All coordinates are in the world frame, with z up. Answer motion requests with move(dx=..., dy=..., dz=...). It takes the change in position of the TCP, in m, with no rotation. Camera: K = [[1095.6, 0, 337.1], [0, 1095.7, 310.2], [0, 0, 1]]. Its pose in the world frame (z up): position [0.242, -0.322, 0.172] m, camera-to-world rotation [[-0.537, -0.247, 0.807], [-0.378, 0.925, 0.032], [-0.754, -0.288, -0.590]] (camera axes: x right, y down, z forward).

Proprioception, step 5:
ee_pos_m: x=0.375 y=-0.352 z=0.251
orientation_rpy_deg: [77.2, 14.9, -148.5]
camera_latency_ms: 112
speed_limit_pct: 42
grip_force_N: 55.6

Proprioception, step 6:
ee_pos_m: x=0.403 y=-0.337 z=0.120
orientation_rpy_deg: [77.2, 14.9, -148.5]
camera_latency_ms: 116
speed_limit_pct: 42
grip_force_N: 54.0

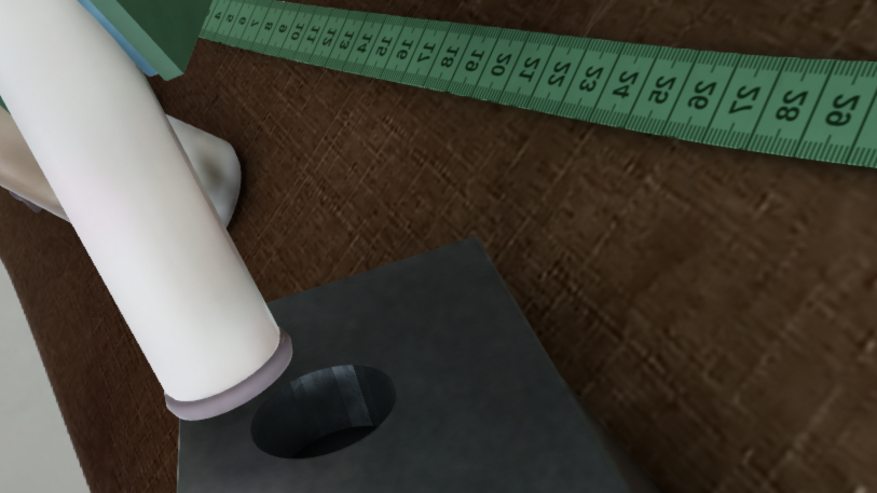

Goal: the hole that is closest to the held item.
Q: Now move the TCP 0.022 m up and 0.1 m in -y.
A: move(dx=0.000, dy=-0.100, dz=0.022)
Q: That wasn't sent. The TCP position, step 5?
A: x=0.375 y=-0.352 z=0.251
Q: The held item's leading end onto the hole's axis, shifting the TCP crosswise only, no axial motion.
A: move(dx=-0.010, dy=-0.006, dz=-0.006)
